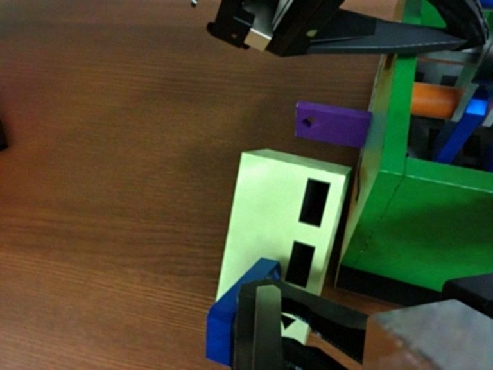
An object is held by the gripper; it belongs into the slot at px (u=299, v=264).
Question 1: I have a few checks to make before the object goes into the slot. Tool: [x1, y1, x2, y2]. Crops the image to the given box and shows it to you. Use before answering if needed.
[210, 200, 350, 340]
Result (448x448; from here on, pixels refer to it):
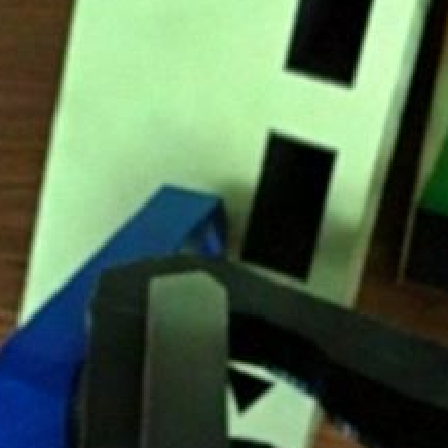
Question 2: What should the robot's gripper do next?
Twist the object 8 degrees clockwise, as seen from its back end. Move the object 11 mm to the right and 4 mm toward the top of the picture. Then slide it straight in.
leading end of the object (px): [198, 239]
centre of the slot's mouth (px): [288, 206]
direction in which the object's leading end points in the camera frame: [0.38, -0.14, 0.91]
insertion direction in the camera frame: [0.36, -0.14, 0.92]
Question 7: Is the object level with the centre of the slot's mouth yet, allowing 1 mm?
no
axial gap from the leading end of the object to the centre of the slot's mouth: 5 mm
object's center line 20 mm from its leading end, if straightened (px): [150, 303]
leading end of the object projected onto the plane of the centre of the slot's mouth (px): [209, 224]
